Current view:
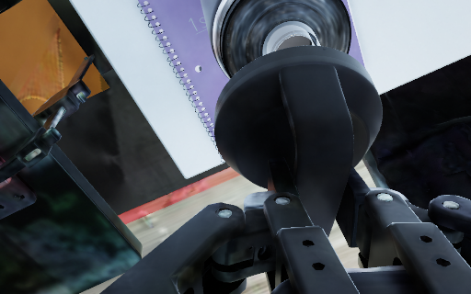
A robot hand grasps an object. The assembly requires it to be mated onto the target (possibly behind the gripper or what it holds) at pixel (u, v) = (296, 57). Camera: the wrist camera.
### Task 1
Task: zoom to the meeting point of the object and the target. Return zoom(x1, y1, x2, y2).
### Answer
zoom(140, 0, 390, 250)
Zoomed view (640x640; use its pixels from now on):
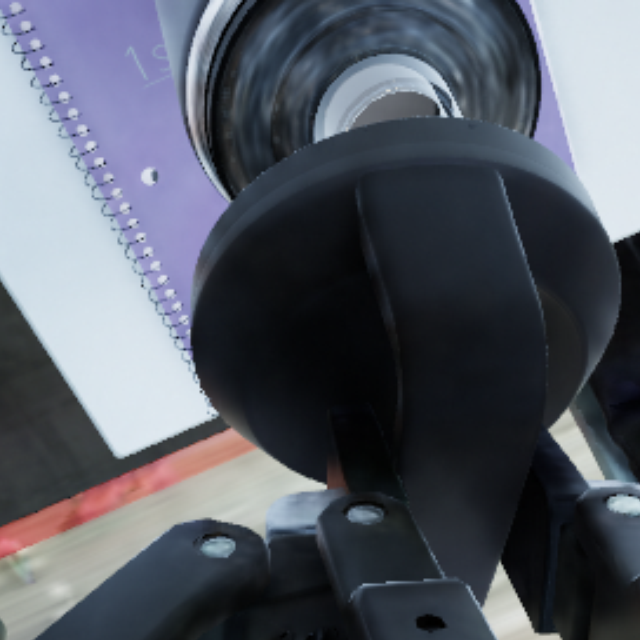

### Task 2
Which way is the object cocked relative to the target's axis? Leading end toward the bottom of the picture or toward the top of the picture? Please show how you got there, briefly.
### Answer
Leading end at (394, 293)
50 mm back along its center line: (444, 507)
If it were straight, that would be at (477, 446)
The difference has a component of 66.8 px toward the bottom of the picture
At about 5.37 px/mm, that's 66.8 / 5.37 = 12.4 mm
Its tail end leans asin(12.4 / 50) = 14° that way, so its leading end points toward the top of the picture
Final answer: up

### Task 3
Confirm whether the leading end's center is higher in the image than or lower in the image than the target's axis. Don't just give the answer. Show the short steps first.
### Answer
Leading end at (394, 293), target at (400, 146)
Gap along the axis ≈ 32.8 mm
Pushed straight on, it lands at (356, 224)
Its miss has a component of 76.5 px toward the bottom of the picture
Scale that way ≈ 4.5 px/mm
Offset = 76.5 / 4.5 = 17.0 mm
Final answer: lower

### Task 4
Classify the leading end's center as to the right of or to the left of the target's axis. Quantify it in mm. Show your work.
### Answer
Leading end at (394, 293), target at (400, 146)
Gap along the axis ≈ 32.8 mm
Pushed straight on, it lands at (356, 224)
Its miss has a component of 38.8 px to the left
Scale that way ≈ 4.64 px/mm
Offset = 38.8 / 4.64 = 8.4 mm
Final answer: 8.4 mm left
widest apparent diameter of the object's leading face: 416 px
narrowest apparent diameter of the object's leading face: 301 px
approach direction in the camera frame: [-0.12, -0.52, 0.85]
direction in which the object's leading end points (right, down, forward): [-0.06, -0.72, 0.69]
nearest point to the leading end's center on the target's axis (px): (446, 206)
